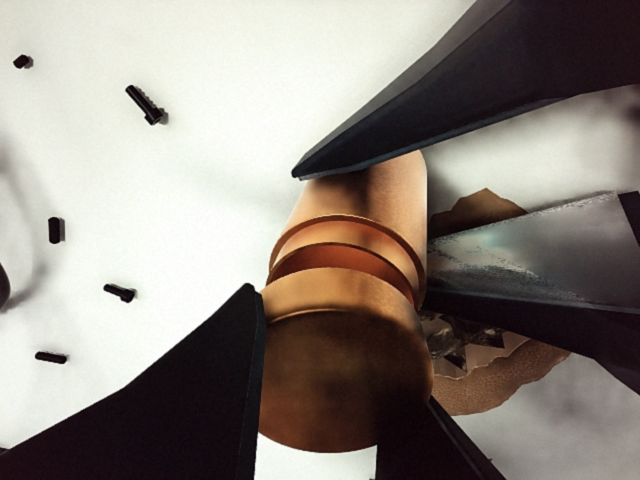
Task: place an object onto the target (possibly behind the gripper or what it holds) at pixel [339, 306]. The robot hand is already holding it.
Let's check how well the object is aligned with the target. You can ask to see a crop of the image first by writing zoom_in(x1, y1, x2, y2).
zoom_in(180, 200, 460, 480)
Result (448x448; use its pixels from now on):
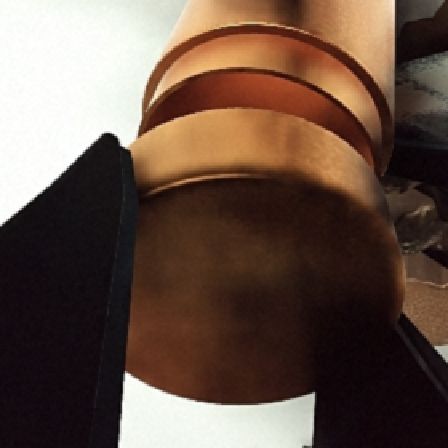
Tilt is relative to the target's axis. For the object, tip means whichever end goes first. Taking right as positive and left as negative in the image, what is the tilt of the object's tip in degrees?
-10.0°
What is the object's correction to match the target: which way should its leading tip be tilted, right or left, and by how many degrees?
Right, 10.0 degrees
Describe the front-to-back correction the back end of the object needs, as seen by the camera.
Leaning away from the camera
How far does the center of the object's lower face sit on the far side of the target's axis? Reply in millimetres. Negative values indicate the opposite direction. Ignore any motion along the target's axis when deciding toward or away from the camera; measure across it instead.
0.3
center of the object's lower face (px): [238, 232]
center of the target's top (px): [254, 171]
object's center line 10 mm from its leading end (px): [239, 301]
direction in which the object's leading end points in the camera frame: [0.01, -0.49, 0.87]
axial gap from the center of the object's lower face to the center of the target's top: 10.0 mm
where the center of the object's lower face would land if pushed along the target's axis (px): [253, 172]
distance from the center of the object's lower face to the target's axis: 0.4 mm
